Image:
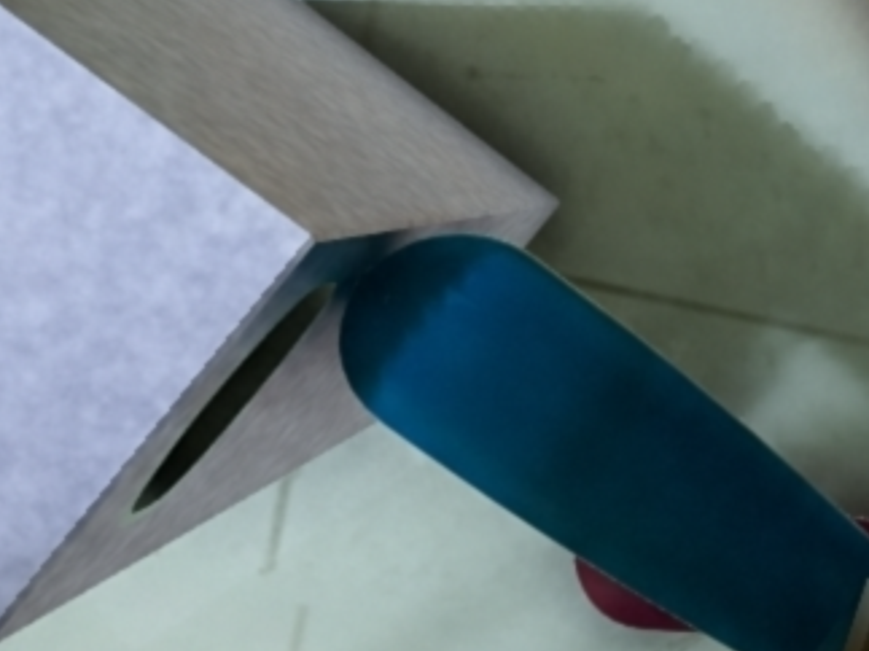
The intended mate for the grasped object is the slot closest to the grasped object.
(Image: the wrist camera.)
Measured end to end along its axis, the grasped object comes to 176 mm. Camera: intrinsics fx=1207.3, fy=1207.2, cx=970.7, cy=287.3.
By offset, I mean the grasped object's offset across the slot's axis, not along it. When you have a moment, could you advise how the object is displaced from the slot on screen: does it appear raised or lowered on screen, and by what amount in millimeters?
Raised, 16.0 mm
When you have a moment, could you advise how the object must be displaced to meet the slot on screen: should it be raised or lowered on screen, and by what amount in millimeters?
Lowered, 16.0 mm
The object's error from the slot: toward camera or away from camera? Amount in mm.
Away from camera, 4.5 mm.
